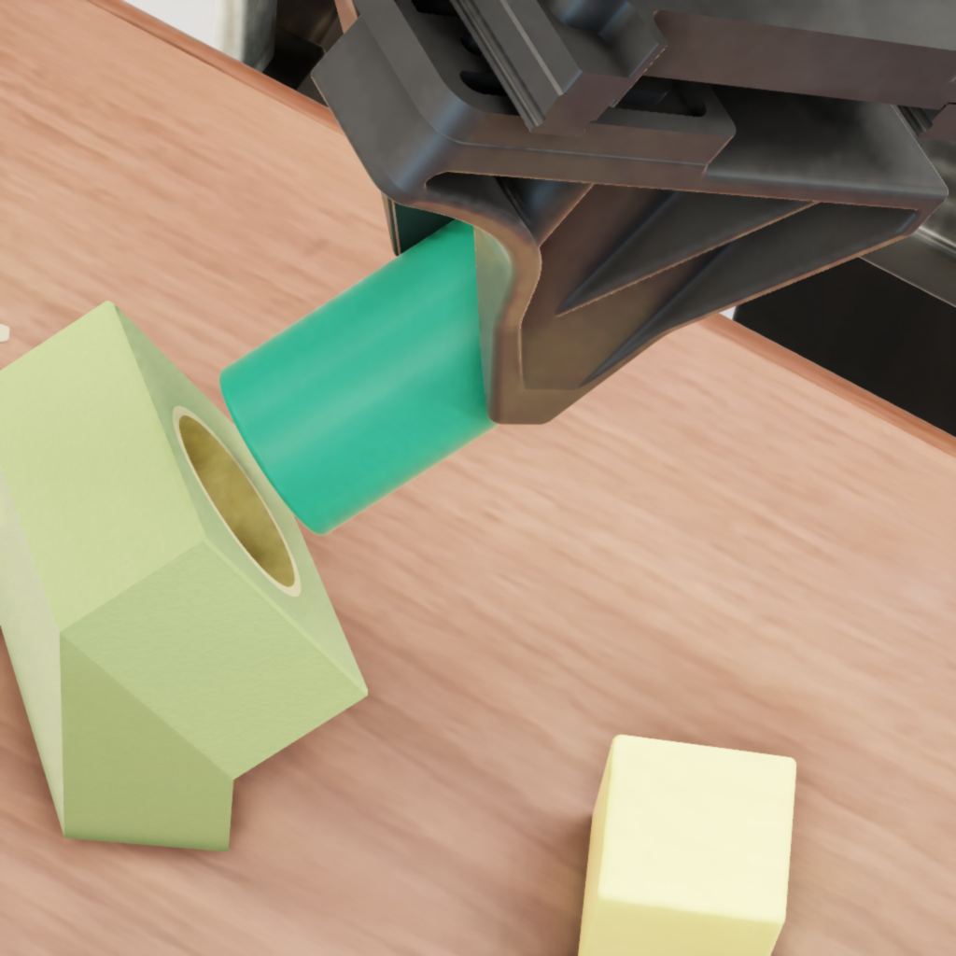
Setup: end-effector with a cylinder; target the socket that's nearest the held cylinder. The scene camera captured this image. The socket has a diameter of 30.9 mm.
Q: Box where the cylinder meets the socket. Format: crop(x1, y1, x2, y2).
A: crop(60, 160, 610, 710)
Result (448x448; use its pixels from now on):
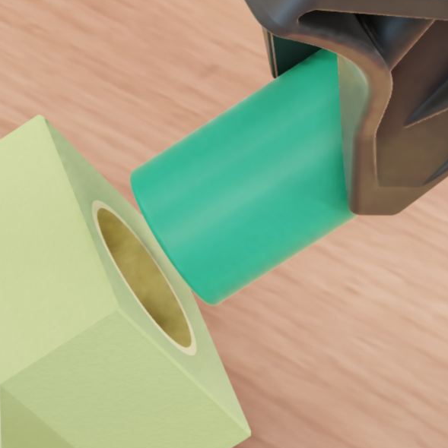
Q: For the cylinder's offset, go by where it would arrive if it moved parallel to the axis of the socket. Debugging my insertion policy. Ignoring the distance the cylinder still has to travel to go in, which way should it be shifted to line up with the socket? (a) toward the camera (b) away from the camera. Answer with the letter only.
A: a
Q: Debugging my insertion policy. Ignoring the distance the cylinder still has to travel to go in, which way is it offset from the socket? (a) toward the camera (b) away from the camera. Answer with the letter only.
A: b
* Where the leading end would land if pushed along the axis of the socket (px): (137,261)
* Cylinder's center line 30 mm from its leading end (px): (306,156)
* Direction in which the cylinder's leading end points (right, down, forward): [-0.85, 0.52, 0.12]
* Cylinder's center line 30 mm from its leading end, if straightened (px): (305,154)
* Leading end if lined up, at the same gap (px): (179,255)
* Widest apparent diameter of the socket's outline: 165 px
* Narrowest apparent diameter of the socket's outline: 34 px
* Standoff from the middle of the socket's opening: 7.7 mm
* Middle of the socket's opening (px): (144,277)
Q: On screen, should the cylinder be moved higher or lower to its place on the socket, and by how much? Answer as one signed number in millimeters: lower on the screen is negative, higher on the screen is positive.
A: -3.2 mm
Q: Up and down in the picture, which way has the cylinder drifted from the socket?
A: Up
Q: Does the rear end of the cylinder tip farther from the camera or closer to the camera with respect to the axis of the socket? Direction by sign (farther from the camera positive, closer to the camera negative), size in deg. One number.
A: 1
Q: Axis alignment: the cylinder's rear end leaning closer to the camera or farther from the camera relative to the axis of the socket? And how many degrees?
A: Farther, 1°
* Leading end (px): (171,240)
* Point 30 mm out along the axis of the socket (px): (278,191)
